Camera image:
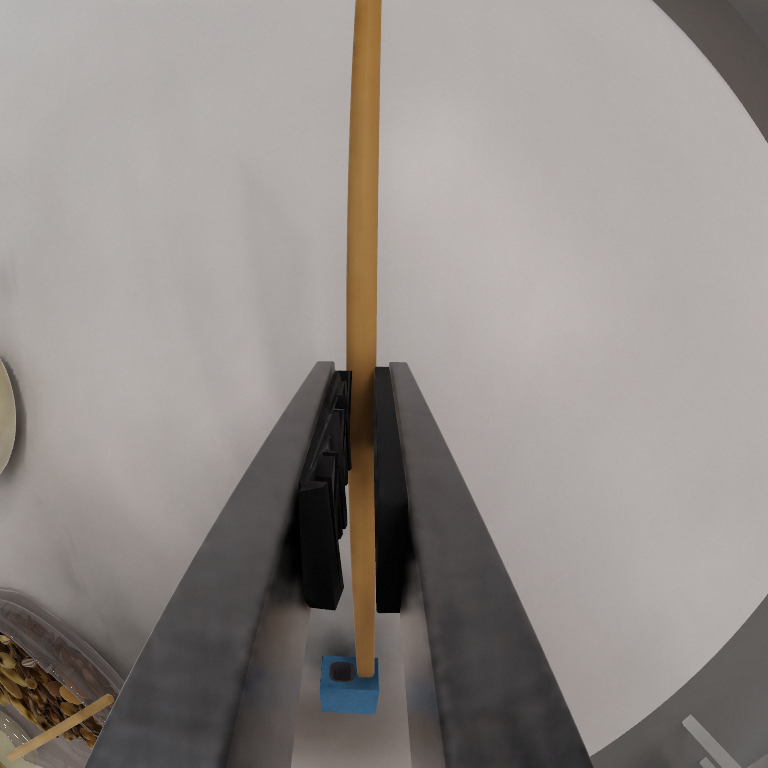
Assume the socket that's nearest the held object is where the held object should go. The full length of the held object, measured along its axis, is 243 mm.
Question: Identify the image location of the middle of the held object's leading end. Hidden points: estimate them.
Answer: [365, 671]

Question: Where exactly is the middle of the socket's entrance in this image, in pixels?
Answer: [341, 671]

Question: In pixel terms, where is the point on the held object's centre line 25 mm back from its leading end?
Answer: [364, 642]

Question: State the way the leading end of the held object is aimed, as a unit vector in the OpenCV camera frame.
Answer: [-0.02, 0.93, 0.37]

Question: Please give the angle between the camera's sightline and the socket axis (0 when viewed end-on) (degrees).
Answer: 31

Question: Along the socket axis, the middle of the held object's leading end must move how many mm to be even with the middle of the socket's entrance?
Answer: 1.3 mm

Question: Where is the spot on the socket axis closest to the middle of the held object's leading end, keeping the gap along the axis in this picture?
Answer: [341, 670]

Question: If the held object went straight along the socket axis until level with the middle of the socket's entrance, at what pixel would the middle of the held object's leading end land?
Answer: [365, 672]

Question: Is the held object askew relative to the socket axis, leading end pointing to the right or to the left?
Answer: right

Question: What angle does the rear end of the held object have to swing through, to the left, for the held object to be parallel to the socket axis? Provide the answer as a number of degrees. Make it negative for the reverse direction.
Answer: -3

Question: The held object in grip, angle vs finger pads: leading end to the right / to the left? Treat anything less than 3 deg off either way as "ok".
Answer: ok

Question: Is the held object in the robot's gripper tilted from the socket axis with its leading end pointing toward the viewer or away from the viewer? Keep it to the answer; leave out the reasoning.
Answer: away
